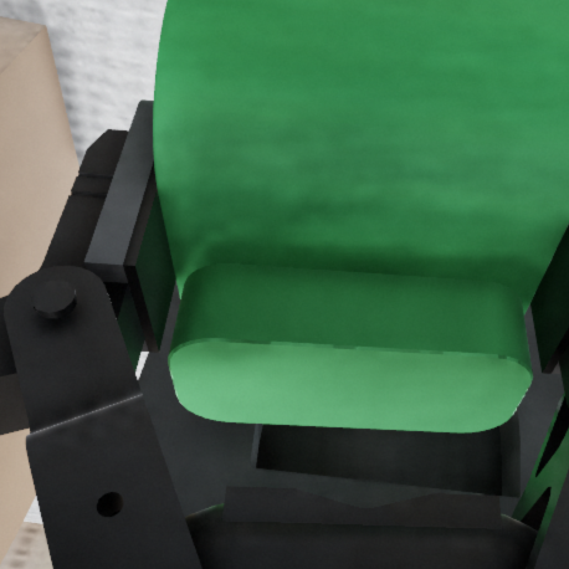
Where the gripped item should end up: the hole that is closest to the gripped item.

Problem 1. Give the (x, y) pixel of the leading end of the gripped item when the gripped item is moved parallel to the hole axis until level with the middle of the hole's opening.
[339, 392]
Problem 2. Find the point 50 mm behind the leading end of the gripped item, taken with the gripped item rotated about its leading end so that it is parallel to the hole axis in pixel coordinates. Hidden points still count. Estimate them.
[376, 109]
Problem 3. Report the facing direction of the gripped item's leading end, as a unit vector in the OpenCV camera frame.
[-0.12, 0.60, 0.79]
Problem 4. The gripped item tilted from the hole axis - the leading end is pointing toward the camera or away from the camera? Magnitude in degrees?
away, 5°
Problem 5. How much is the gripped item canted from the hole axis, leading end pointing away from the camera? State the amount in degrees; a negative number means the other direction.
5
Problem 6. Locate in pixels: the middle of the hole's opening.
[393, 382]
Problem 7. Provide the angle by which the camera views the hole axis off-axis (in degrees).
35°
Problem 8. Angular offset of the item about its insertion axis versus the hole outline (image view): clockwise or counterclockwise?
counterclockwise
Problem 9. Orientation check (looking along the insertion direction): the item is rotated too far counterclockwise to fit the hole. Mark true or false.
True
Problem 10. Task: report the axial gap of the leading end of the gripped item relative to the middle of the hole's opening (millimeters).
31 mm
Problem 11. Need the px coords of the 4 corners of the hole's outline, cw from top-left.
[284, 286], [510, 315], [525, 498], [244, 466]
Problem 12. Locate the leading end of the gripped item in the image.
[350, 311]
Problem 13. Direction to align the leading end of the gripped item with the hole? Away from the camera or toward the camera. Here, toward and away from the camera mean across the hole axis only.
away
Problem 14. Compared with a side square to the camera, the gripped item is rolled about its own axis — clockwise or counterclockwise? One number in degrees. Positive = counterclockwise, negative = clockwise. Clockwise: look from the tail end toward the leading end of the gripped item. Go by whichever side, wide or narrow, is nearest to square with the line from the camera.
4
